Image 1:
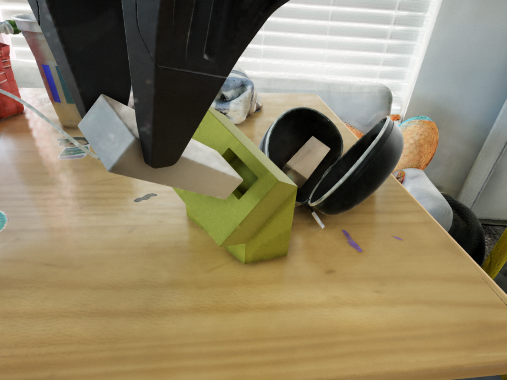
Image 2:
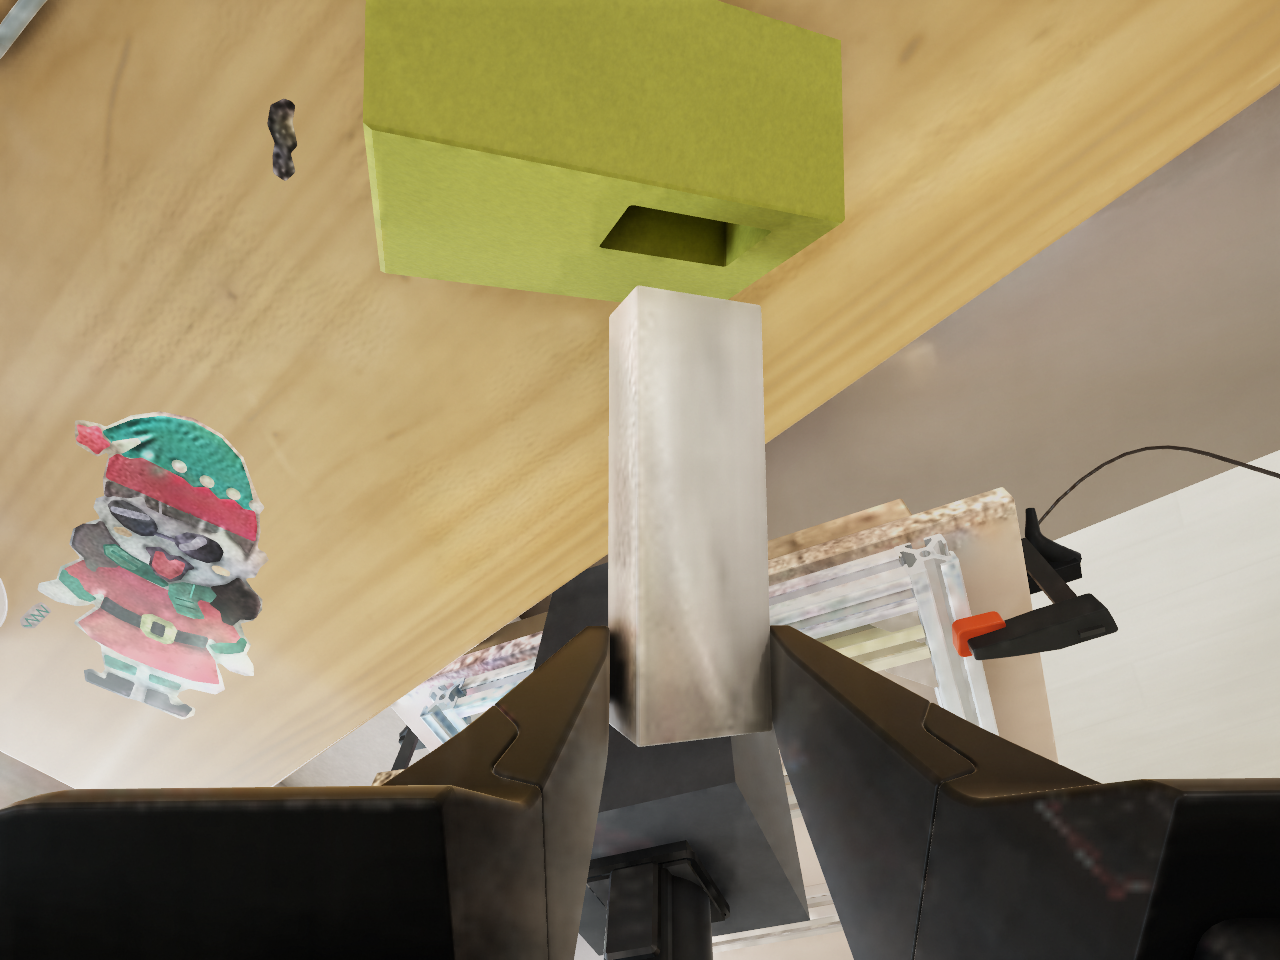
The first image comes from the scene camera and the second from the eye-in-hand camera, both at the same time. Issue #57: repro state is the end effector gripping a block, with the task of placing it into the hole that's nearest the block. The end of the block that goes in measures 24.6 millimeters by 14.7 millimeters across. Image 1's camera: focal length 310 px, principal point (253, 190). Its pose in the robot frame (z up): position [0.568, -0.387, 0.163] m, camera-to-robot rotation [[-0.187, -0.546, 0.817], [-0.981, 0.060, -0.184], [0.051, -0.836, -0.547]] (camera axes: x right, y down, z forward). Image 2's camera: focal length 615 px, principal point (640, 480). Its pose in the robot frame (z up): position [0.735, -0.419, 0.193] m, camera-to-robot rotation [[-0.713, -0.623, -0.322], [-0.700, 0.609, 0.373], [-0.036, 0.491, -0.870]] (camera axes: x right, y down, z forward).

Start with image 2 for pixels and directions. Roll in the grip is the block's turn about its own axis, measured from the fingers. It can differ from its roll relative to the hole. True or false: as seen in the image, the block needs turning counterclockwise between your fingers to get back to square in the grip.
True
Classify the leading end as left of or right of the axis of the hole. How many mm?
0.0 mm
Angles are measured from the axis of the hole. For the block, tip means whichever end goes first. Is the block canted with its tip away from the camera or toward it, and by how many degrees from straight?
Tip away from the camera, 4°
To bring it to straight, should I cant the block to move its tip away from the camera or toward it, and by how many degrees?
Tip toward the camera, 4°
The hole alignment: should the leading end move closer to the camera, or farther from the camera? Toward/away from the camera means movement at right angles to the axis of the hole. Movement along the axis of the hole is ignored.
Closer
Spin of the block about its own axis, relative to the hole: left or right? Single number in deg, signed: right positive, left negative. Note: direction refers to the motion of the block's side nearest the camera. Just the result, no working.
0
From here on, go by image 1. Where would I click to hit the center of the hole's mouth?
(233, 173)
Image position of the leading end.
(221, 174)
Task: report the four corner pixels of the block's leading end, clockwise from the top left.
(216, 150), (244, 180), (225, 200), (199, 169)
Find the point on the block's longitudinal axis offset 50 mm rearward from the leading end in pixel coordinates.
(156, 151)
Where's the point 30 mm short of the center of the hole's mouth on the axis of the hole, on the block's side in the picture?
(203, 165)
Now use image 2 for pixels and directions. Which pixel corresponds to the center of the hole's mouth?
(683, 239)
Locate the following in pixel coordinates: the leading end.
(683, 309)
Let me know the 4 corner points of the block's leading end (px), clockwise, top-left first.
(635, 283), (762, 304), (723, 331), (608, 314)
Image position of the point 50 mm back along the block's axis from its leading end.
(686, 582)
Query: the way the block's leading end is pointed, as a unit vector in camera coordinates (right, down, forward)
[0.00, -0.99, 0.12]
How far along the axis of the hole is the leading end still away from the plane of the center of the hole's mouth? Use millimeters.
12.2 mm
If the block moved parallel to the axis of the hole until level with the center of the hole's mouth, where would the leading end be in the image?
(683, 245)
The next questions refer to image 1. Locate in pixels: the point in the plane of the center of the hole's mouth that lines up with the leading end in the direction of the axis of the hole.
(232, 177)
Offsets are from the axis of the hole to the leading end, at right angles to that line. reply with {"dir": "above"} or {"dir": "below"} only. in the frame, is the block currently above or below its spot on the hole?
{"dir": "below"}
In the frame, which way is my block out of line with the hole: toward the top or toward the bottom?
bottom
